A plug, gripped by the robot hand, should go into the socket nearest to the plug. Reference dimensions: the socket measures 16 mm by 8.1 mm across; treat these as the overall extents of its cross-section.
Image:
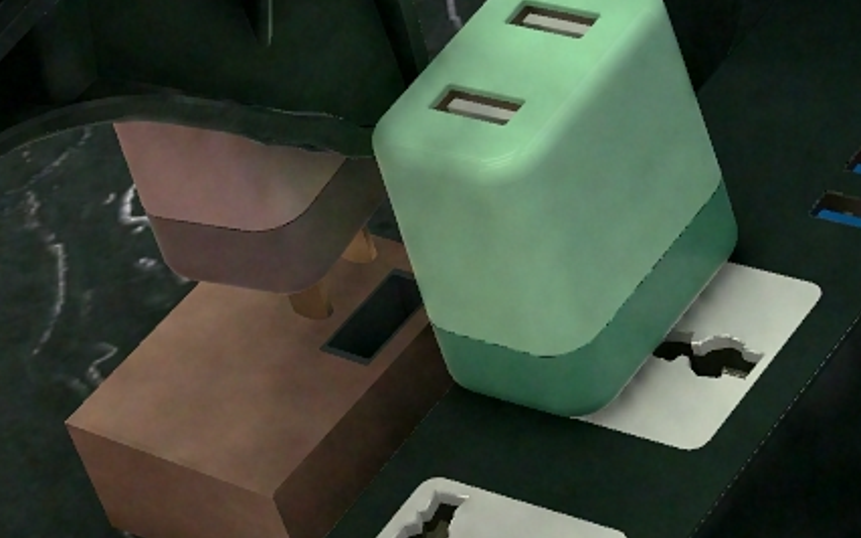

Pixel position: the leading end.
(337, 288)
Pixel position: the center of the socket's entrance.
(381, 316)
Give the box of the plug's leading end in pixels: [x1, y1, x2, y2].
[295, 253, 379, 323]
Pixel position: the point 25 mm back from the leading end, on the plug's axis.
(288, 153)
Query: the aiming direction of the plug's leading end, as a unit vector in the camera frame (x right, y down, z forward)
[0.27, 0.75, 0.60]
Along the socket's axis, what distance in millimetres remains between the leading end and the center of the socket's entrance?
3.0 mm
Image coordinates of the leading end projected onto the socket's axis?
(375, 301)
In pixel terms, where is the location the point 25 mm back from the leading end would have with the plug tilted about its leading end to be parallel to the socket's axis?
(287, 157)
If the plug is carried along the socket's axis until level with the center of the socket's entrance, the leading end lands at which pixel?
(343, 303)
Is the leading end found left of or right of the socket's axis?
left
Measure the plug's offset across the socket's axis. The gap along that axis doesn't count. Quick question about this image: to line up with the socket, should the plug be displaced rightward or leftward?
It should be displaced rightward.
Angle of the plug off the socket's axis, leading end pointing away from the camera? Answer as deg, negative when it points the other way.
-1.7
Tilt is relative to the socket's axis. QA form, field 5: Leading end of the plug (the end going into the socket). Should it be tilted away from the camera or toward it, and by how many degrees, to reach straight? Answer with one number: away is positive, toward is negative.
1.7°
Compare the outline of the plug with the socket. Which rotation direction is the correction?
Clockwise
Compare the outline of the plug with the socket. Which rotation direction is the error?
Counterclockwise
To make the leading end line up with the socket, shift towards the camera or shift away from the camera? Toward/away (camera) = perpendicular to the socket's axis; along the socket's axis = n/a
towards
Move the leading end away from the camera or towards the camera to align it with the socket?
towards
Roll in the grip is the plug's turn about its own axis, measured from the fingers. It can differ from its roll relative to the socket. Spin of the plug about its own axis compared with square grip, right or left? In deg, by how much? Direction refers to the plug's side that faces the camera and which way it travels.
right, 6.3°
